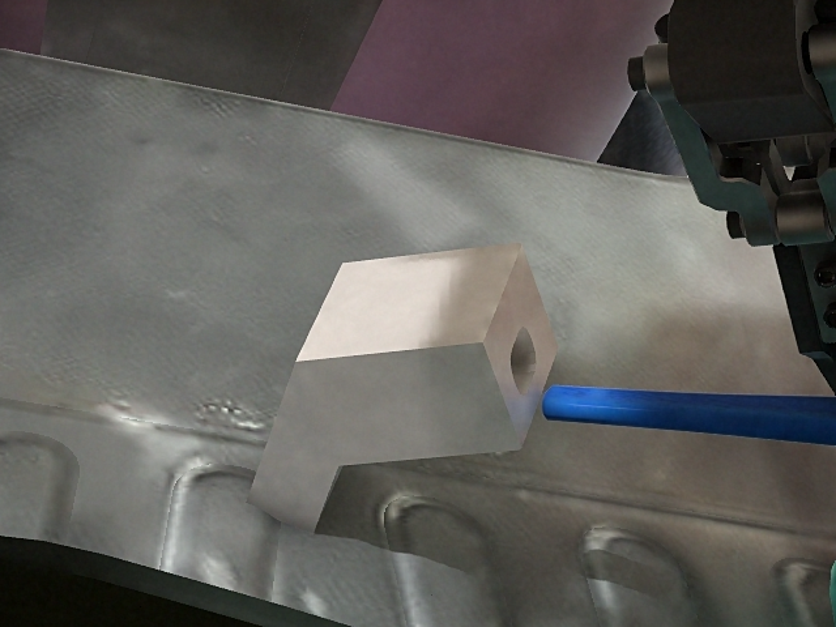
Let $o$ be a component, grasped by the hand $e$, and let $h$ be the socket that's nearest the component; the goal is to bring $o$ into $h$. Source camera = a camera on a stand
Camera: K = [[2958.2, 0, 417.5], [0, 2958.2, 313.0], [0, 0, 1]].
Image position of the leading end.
x=544, y=402

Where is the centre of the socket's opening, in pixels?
x=523, y=360

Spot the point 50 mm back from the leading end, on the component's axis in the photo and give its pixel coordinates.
x=771, y=415

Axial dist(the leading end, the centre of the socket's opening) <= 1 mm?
yes

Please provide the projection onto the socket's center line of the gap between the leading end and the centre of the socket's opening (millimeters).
0.6 mm

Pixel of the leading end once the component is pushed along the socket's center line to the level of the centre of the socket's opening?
x=541, y=402

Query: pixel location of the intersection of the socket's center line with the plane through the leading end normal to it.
x=526, y=360

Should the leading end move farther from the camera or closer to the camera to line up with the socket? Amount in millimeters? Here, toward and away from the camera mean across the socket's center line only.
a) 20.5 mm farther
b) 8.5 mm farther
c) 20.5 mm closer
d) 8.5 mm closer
d

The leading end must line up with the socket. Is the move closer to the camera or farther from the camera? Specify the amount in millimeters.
closer, 8.5 mm

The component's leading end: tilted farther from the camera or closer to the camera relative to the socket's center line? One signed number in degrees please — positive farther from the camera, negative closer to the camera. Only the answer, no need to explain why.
-7

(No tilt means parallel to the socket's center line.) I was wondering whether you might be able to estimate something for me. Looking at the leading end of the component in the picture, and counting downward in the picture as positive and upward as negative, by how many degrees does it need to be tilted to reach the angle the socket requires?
+9°
